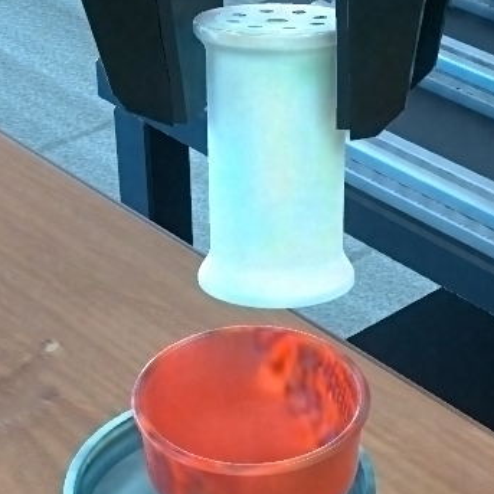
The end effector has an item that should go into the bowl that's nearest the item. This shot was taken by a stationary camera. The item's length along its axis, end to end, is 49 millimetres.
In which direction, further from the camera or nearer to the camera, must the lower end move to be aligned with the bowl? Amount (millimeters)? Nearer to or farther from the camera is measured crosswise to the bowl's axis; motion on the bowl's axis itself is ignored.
Nearer, 1.6 mm
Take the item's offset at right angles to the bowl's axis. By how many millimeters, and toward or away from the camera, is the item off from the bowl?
1.6 mm away from the camera.
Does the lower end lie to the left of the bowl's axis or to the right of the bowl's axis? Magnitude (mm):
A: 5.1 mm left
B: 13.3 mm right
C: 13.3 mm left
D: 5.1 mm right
D
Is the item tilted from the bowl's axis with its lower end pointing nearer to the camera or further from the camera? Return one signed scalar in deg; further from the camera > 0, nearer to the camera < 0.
-12
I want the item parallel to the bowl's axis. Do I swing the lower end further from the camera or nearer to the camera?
Further
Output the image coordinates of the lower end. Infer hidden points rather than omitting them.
(276,280)
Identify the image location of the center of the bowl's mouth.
(251,391)
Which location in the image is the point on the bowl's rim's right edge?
(359,390)
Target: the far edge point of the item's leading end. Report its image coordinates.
(275,253)
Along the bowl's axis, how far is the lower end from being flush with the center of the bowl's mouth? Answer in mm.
25.2 mm
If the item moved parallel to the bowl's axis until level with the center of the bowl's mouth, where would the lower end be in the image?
(277,386)
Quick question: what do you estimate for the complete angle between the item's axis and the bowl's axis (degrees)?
12°
